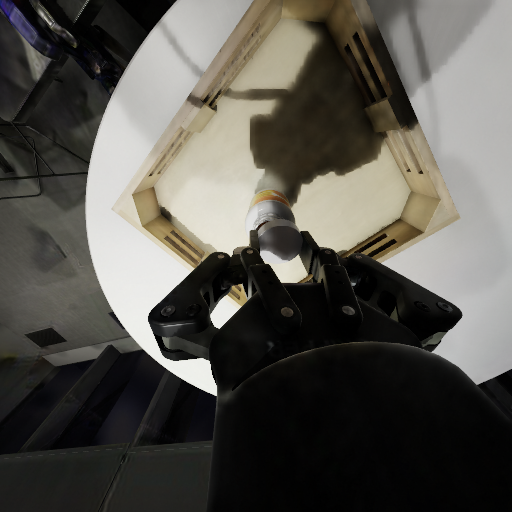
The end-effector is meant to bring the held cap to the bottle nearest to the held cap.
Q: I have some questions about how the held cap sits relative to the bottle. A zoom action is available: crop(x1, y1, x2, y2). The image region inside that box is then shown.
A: crop(230, 200, 330, 300)
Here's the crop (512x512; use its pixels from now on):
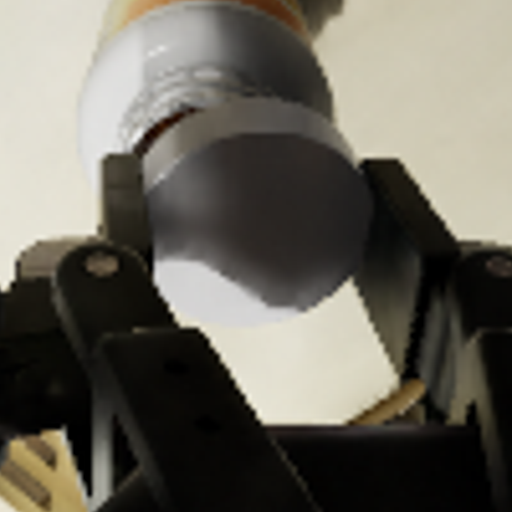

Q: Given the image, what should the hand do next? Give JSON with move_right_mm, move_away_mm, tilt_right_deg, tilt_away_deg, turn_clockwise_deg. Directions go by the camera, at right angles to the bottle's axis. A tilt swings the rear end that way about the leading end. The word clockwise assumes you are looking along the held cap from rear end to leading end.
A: {"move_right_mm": -7.0, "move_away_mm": 3.8, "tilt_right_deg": -4, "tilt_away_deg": -9, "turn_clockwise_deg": 0}

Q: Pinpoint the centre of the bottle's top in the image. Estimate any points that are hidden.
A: (206, 185)

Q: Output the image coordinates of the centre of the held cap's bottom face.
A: (245, 201)

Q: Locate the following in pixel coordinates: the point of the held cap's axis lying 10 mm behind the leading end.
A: (253, 233)

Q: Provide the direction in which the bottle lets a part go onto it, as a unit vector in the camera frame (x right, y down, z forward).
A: [0.05, -0.50, 0.86]

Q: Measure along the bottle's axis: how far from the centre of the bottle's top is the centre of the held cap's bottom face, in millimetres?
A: 16.6 mm

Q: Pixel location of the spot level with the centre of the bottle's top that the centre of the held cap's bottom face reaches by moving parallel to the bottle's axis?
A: (241, 164)
